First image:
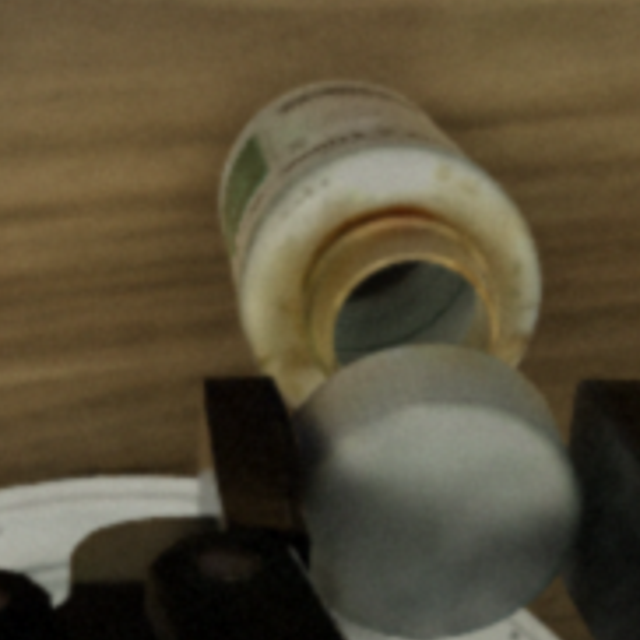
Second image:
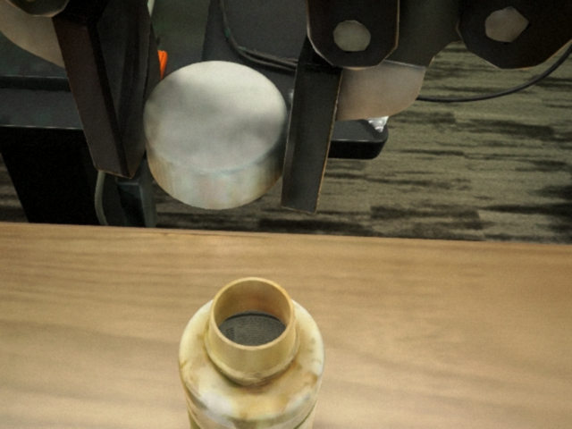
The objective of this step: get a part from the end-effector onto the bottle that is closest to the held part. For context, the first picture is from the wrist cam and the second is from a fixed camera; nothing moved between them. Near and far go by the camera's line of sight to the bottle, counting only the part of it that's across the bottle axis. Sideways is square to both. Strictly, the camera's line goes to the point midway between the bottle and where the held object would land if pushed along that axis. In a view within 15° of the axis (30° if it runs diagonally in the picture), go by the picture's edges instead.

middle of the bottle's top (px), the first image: (412,337)
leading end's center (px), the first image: (415,466)
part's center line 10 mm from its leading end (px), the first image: (435,521)
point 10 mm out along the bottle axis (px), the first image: (424,358)
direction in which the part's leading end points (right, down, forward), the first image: [-0.02, -0.48, 0.87]
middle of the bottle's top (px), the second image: (252,311)
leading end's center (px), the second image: (217,150)
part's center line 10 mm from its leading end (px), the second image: (215,119)
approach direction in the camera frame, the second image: [-0.04, 0.66, 0.75]
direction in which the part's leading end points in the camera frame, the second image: [-0.06, 0.50, 0.87]
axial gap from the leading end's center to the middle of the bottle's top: 54 mm
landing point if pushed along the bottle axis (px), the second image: (225,300)
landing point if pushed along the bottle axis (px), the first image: (353,322)
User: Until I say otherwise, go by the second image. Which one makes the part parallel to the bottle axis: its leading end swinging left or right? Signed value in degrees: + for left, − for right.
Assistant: 0
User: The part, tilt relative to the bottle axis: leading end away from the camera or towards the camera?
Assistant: away
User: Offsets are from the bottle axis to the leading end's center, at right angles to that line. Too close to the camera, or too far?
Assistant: Too far.
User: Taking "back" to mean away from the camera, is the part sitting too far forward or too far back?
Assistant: too far back
